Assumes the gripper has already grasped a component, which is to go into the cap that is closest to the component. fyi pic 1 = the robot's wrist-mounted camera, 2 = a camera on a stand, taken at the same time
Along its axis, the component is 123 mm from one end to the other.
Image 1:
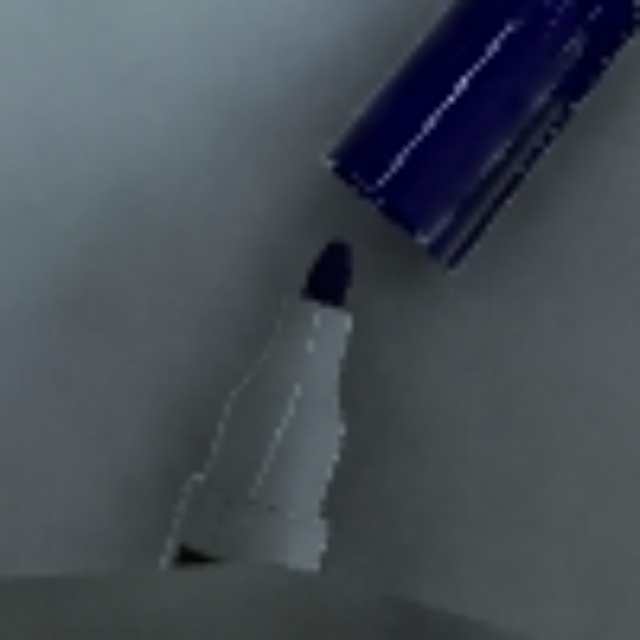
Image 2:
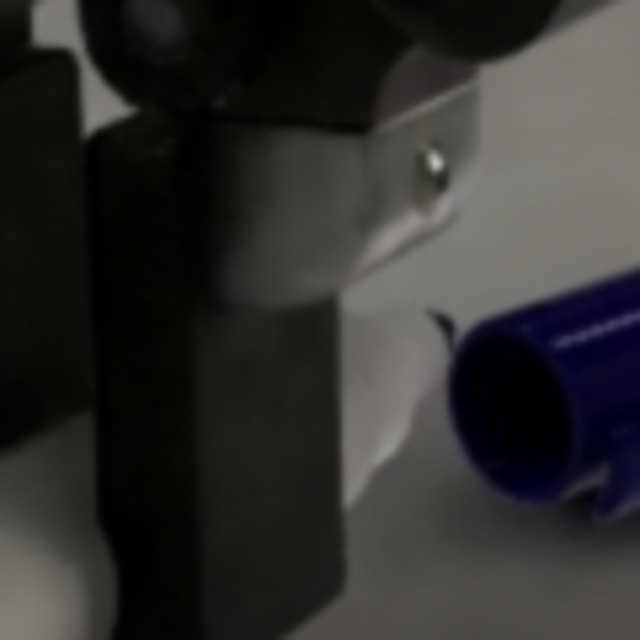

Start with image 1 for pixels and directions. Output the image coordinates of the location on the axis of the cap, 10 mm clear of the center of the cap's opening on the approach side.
(318, 269)

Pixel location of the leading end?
(342, 238)

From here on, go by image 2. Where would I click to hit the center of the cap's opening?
(512, 413)

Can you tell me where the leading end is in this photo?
(447, 327)

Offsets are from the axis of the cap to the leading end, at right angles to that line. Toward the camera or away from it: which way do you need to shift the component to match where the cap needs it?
Away

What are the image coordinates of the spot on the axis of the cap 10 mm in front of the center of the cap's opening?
(422, 446)

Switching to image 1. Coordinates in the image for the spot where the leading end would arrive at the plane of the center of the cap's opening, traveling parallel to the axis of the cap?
(377, 194)

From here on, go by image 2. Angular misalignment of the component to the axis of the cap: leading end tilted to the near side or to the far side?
Far side

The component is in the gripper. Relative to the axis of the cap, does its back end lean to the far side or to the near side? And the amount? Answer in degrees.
Near side, 20.7°

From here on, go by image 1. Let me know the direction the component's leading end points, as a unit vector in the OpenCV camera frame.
[0.32, -0.93, 0.18]

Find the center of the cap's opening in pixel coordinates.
(374, 200)

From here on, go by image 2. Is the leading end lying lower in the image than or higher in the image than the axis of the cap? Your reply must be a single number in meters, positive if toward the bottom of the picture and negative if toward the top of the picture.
-0.008

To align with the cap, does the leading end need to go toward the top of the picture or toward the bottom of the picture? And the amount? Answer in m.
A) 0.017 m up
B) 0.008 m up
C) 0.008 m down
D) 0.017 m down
C

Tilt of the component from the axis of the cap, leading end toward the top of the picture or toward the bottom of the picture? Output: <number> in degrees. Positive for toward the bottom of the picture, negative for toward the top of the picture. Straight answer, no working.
-5.3

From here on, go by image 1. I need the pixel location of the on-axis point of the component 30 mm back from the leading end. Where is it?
(254, 513)

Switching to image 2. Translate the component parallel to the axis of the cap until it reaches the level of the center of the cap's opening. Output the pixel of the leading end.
(503, 307)

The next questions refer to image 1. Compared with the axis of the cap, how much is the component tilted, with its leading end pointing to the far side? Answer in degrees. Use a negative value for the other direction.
2.9

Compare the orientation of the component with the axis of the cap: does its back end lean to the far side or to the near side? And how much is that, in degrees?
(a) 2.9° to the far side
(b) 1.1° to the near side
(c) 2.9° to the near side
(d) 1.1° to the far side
c
